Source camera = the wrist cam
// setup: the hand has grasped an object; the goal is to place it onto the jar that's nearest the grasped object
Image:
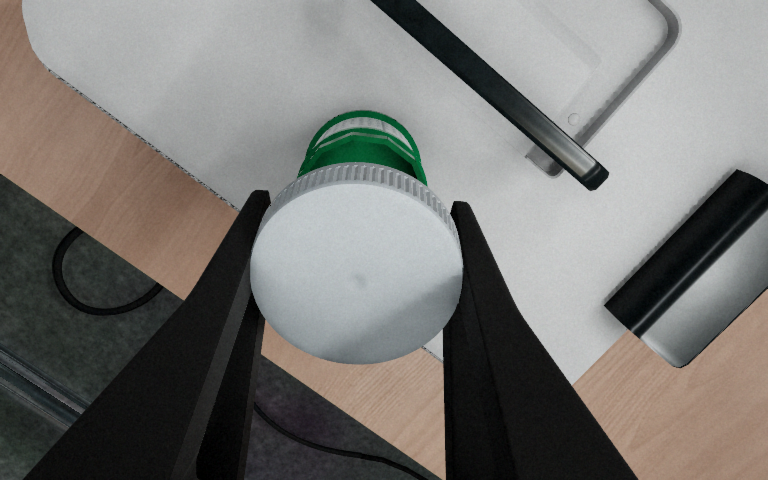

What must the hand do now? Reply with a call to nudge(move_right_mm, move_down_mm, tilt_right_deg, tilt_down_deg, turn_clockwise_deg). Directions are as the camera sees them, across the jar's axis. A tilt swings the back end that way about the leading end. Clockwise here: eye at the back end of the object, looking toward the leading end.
nudge(0.3, -2.2, 2, -12, 0)
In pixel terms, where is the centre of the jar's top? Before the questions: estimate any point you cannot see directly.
[361, 202]
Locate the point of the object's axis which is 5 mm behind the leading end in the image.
[357, 270]
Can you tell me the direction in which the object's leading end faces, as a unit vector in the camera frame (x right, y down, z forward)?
[0.01, -0.48, 0.88]
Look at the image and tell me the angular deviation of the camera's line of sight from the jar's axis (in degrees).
13°
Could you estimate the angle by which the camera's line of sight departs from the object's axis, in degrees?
30°
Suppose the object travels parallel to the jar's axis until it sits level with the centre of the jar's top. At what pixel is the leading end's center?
[360, 211]
